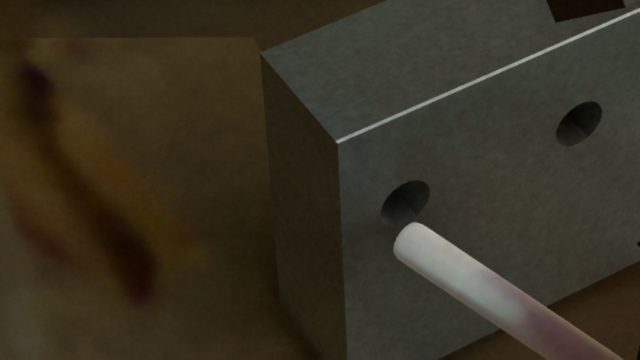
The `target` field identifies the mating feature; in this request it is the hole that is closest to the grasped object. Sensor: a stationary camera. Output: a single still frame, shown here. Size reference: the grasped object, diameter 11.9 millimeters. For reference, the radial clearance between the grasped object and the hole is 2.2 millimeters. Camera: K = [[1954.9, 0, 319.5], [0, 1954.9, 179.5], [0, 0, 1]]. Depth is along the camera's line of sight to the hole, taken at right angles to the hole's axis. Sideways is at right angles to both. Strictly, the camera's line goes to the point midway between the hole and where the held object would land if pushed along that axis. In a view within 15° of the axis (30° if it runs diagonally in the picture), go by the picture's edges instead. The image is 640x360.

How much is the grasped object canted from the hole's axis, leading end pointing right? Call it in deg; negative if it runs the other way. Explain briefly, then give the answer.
Leading end at (405, 238)
50 mm back along its center line: (541, 329)
If it were straight, that would be at (505, 357)
The difference has a component of 44.7 px right
At about 3.79 px/mm, that's 44.7 / 3.79 = 11.8 mm
Its rear end leans asin(11.8 / 50) = 14° that way, so its leading end points left
Final answer: -14

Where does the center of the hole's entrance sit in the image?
(405, 203)

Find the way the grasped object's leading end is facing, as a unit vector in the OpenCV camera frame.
[-0.70, -0.47, 0.54]

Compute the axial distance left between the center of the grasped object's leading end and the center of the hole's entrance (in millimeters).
10.4

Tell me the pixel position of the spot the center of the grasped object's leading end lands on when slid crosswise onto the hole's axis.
(425, 225)

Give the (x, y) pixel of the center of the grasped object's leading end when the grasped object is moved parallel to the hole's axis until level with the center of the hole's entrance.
(385, 215)
